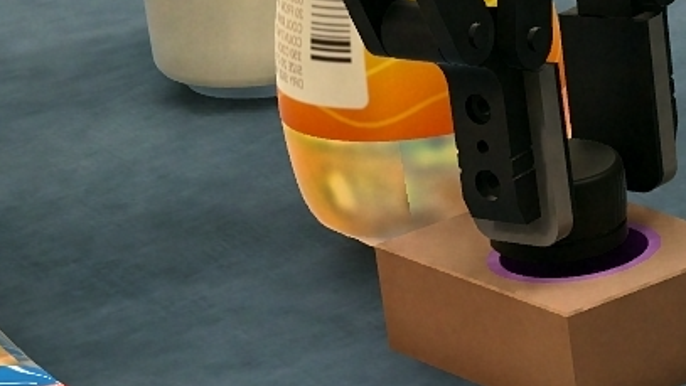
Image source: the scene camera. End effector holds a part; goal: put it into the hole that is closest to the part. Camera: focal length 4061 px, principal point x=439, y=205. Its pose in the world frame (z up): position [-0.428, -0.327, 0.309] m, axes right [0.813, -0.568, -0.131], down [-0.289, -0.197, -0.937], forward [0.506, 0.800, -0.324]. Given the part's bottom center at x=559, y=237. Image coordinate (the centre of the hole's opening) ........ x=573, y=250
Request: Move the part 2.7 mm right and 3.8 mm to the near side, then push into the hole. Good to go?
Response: Not yet. Swing the part's upper end 3 degrees left and 2 degrees to the far side, pivoting on its bottom. Then make that move, and push it straight in.
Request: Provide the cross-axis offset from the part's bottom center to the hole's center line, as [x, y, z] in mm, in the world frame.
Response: [0.1, -4.7, 0.0]
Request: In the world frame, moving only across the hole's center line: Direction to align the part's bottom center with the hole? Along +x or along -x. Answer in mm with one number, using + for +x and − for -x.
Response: 0.1
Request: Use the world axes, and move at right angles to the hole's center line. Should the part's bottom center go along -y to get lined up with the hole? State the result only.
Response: Yes
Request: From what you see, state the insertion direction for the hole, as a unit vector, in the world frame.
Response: [0.00, 0.00, -1.00]
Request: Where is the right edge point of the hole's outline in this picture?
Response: x=648, y=241
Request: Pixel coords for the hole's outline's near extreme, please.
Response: x=577, y=276
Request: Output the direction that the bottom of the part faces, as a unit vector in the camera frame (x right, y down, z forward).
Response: [0.09, 0.93, 0.36]
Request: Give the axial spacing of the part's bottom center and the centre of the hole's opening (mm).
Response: 1.9 mm
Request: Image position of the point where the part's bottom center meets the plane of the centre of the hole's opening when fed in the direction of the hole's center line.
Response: x=560, y=246
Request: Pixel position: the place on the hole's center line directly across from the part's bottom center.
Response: x=572, y=242
